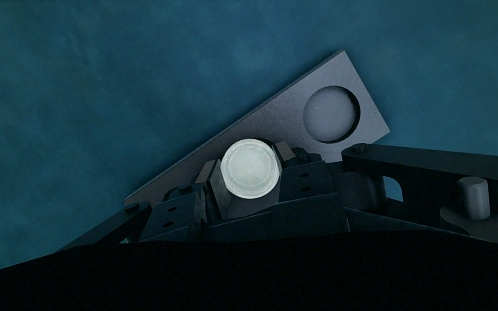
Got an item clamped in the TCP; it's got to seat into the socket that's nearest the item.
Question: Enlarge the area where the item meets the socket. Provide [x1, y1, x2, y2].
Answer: [200, 100, 310, 210]
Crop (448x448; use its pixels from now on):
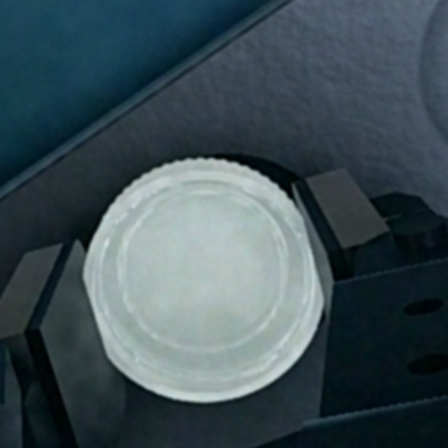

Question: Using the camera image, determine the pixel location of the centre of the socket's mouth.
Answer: x=228, y=265

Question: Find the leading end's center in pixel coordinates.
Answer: x=202, y=264

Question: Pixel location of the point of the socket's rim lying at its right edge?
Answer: x=341, y=257

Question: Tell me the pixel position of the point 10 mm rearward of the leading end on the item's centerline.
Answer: x=203, y=287

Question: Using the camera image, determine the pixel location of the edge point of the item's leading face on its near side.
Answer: x=195, y=156

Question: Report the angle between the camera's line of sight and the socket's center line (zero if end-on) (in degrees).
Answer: 16.3°

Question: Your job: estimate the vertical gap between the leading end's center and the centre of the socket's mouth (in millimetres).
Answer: 1 mm

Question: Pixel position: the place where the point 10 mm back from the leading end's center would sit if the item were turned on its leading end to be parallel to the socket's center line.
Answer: x=203, y=287

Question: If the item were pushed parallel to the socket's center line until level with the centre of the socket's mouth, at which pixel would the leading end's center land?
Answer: x=202, y=263

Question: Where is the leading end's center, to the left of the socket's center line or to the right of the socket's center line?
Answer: Left

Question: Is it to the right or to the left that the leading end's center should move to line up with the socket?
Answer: Right
